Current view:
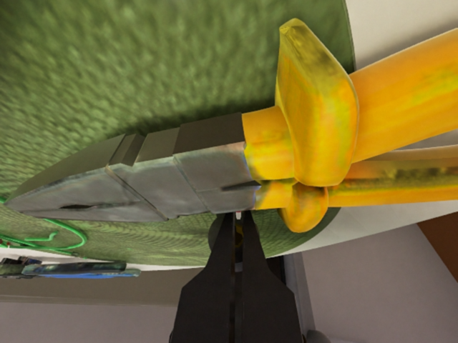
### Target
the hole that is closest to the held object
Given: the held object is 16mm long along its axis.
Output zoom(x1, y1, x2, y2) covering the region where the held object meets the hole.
zoom(170, 170, 270, 270)
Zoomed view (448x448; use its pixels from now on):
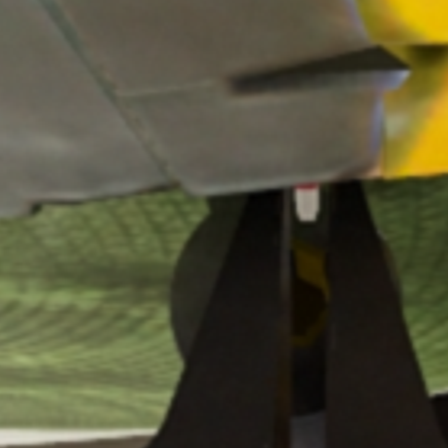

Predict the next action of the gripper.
Swing the held object's rear end 2° to the left, pivoting on its leading end. Move the held object 4 mm to the left and 7 mm toward the viewer. Then guide it straight in.
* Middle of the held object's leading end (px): (306, 213)
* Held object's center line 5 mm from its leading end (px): (305, 192)
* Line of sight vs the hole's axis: 19°
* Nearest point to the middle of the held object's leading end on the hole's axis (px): (282, 281)
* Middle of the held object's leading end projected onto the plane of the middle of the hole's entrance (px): (307, 223)
